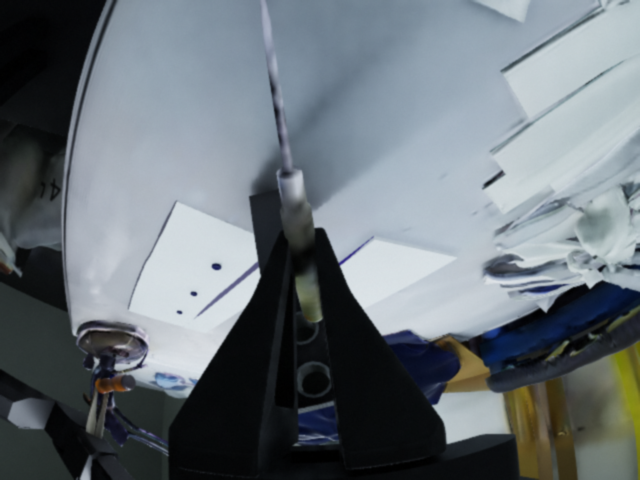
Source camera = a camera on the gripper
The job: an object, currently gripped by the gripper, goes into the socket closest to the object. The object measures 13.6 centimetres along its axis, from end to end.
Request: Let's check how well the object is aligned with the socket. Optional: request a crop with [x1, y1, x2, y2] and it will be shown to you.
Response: [270, 260, 370, 360]
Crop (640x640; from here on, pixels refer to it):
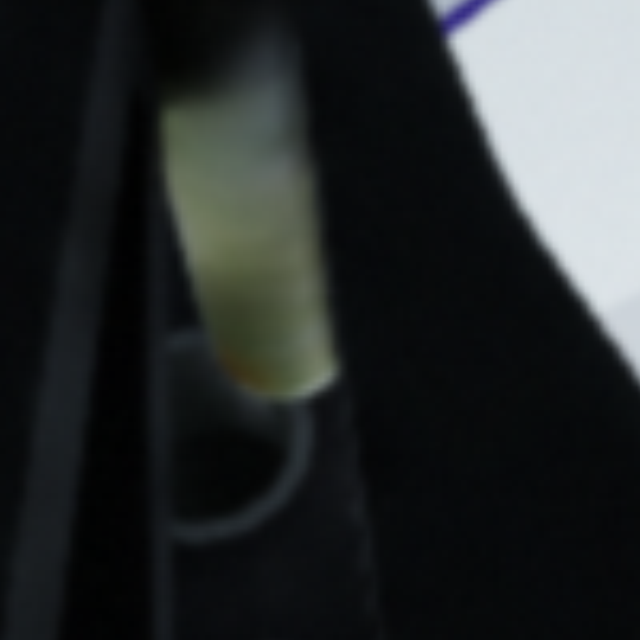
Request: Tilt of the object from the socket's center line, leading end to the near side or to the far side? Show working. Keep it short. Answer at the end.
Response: Leading end at [286, 356]
30 mm back along its center line: [247, 151]
If it were straight, that would be at [254, 193]
The difference has a component of 43.6 px to the far side
At about 13.62 px/mm, that's 43.6 / 13.62 = 3.2 mm
Its tail end leans asin(3.2 / 30) = 6° that way, so its leading end points to the near side
Answer: near side
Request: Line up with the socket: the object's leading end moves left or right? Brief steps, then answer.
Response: Leading end at [286, 356], socket at [195, 433]
Gap along the axis ≈ 1.4 mm
Pushed straight in, it lands at [287, 362]
Its miss has a component of 107.8 px right
Scale that way ≈ 12.62 px/mm
Offset = 107.8 / 12.62 = 8.5 mm
Answer: left
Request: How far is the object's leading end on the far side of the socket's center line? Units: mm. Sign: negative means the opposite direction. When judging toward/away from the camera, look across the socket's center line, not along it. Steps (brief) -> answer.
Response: Leading end at [286, 356], socket at [195, 433]
Gap along the axis ≈ 1.4 mm
Pushed straight in, it lands at [287, 362]
Its miss has a component of 44.9 px to the far side
Scale that way ≈ 11.73 px/mm
Offset = 44.9 / 11.73 = 3.8 mm
Answer: +3.8
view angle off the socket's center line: 20°
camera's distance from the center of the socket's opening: 14.9 cm
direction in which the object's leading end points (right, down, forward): [0.07, 0.66, 0.74]
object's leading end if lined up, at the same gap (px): [193, 428]
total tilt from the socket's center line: 6°
